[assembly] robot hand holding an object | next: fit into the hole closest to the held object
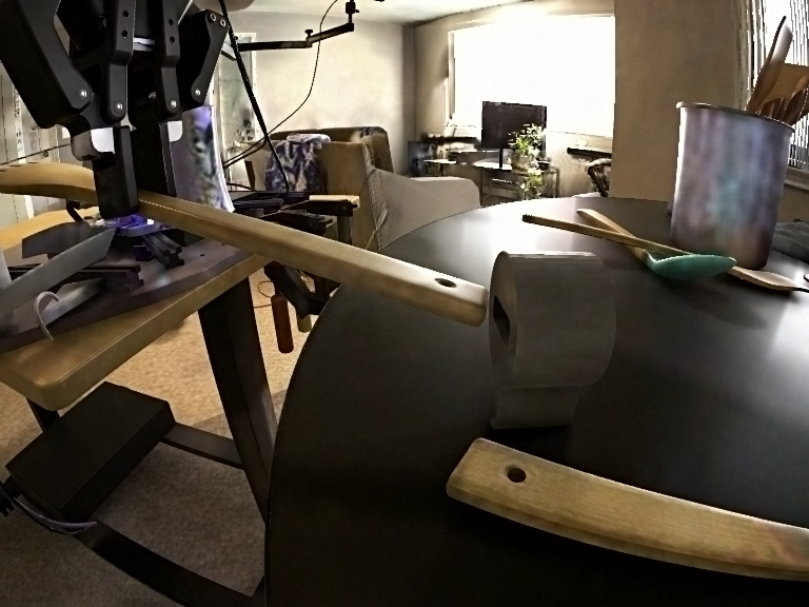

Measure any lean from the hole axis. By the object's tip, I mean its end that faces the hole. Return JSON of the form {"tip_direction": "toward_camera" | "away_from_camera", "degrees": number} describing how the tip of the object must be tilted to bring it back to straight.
{"tip_direction": "away_from_camera", "degrees": 5}

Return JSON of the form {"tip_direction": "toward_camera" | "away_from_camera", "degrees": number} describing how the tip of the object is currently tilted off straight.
{"tip_direction": "toward_camera", "degrees": 5}

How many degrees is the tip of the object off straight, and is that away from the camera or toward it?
5°, toward the camera

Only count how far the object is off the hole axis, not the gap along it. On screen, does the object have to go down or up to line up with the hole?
Down

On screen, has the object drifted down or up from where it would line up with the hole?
Up

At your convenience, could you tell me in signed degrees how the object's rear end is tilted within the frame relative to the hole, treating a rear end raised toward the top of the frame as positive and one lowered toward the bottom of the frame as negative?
+17°

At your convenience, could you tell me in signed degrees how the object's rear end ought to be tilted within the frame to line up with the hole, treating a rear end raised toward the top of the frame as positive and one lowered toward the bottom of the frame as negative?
-17°
